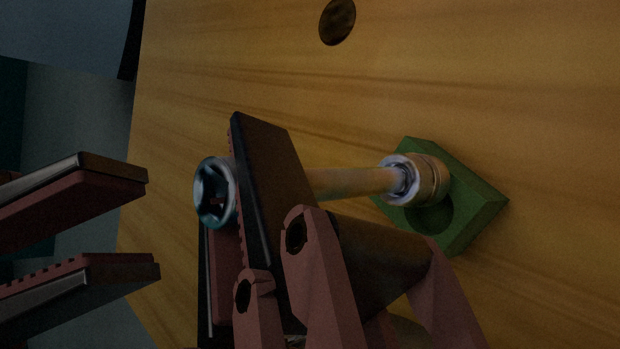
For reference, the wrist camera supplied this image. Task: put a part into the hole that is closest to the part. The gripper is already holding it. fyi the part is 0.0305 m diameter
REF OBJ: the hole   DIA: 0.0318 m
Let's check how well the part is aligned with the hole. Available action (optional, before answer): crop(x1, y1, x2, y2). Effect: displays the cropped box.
crop(290, 30, 540, 280)
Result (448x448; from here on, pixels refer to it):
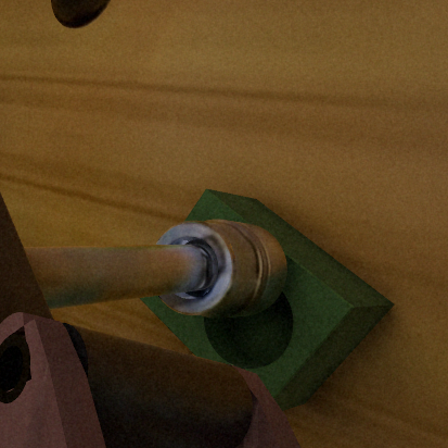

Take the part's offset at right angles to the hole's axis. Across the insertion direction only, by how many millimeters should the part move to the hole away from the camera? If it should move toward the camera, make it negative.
+1.2 mm

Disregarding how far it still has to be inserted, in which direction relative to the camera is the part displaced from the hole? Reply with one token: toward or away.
toward

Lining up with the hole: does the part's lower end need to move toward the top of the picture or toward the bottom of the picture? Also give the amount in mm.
Down, 17.0 mm

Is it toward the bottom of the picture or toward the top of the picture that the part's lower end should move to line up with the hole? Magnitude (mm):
Down, 17.0 mm

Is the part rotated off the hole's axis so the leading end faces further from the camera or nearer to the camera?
Further

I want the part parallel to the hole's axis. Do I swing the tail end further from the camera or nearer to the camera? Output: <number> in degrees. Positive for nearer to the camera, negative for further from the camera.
-3

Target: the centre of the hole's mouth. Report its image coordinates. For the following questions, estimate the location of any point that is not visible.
[246, 320]

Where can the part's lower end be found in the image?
[241, 269]

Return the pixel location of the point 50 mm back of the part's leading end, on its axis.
[164, 266]

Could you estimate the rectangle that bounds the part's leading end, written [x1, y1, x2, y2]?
[199, 223, 288, 315]

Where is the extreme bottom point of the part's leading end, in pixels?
[244, 315]

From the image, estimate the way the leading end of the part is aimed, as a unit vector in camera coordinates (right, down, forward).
[0.67, 0.03, 0.75]

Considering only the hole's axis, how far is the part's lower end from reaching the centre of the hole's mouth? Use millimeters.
3.8 mm

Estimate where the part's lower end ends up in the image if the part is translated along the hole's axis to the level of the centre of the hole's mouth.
[247, 269]
